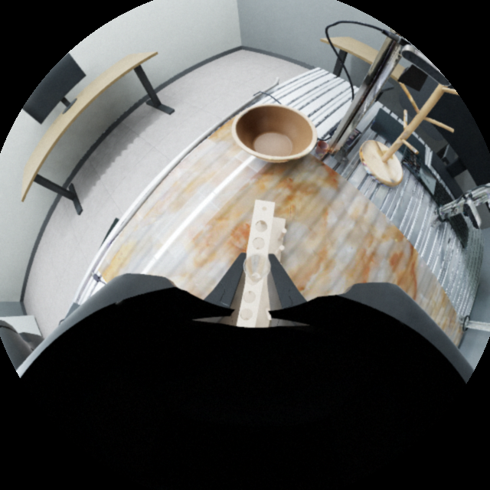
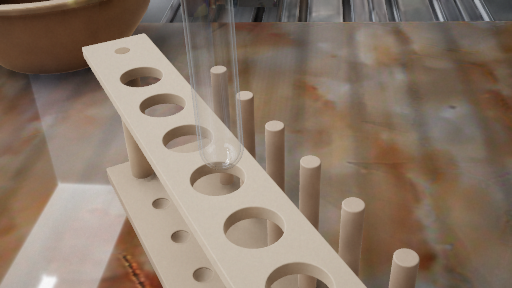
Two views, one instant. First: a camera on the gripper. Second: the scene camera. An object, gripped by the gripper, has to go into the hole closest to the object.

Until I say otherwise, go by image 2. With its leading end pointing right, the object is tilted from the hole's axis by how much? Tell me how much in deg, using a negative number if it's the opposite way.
+1

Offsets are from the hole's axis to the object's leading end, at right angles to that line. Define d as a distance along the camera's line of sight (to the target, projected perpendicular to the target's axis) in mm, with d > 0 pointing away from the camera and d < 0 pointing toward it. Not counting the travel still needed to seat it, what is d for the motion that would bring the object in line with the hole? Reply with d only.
-5

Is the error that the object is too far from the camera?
Yes
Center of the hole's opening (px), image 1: [252, 279]
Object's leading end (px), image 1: [255, 277]
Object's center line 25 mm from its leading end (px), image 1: [255, 276]
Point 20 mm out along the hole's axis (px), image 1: [252, 279]
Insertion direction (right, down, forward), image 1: [0.06, 0.16, 0.98]
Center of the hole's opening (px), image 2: [217, 177]
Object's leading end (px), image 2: [223, 166]
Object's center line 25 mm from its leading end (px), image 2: [217, 105]
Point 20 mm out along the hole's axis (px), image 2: [214, 131]
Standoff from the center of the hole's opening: 1 mm
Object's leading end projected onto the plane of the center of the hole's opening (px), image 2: [223, 169]
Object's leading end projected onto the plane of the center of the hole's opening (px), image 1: [255, 277]
